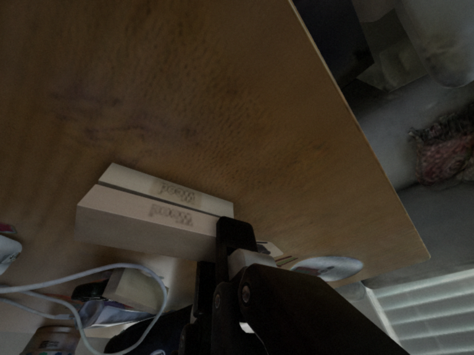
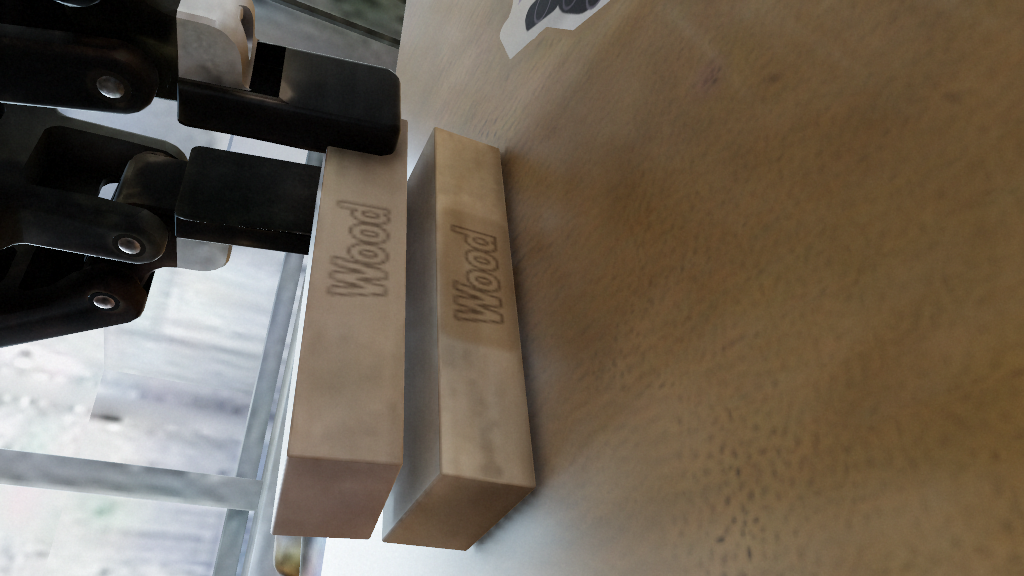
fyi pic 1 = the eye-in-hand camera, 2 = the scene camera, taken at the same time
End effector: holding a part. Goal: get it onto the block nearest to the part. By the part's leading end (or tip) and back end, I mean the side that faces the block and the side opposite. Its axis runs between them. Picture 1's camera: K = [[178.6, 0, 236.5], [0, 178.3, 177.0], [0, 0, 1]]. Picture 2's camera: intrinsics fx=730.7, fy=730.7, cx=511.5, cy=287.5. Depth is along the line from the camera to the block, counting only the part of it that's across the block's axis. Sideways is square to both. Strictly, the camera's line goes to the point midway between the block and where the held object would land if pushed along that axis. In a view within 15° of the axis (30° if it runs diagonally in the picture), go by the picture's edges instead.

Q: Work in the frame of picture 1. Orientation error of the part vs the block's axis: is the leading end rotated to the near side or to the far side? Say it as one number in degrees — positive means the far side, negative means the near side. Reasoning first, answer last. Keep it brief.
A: Leading end at [168, 219]
10 mm back along its center line: [164, 233]
If it were straight, that would be at [163, 235]
The difference has a component of 1.4 px to the near side
At about 1.02 px/mm, that's 1.4 / 1.02 = 1.4 mm
Its back end leans asin(1.4 / 10) = 8° that way, so its leading end points to the far side
So: +8

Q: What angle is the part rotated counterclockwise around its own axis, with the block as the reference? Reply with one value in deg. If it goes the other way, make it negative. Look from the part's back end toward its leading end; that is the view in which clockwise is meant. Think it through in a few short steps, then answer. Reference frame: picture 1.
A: Across its leading end, its midline runs from [92, 201] to [226, 233]
Matched to the block, that would run from [92, 200] to [226, 234]
So it's rolled about 1° counterclockwise
So: +1
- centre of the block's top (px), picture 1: [168, 215]
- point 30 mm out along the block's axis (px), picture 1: [153, 267]
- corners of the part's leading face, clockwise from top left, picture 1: [95, 183], [235, 221], [218, 244], [90, 217]
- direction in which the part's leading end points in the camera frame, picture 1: [-0.12, -0.56, 0.82]
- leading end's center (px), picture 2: [391, 303]
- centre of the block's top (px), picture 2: [410, 308]
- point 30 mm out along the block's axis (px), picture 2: [233, 266]
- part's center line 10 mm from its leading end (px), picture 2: [333, 294]
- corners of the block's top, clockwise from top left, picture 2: [434, 122], [442, 474], [379, 546], [392, 209]
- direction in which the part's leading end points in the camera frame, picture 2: [0.95, 0.15, 0.29]
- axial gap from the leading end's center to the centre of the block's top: 3.4 mm
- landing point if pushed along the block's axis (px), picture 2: [410, 307]
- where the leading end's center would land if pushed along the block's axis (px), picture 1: [169, 214]
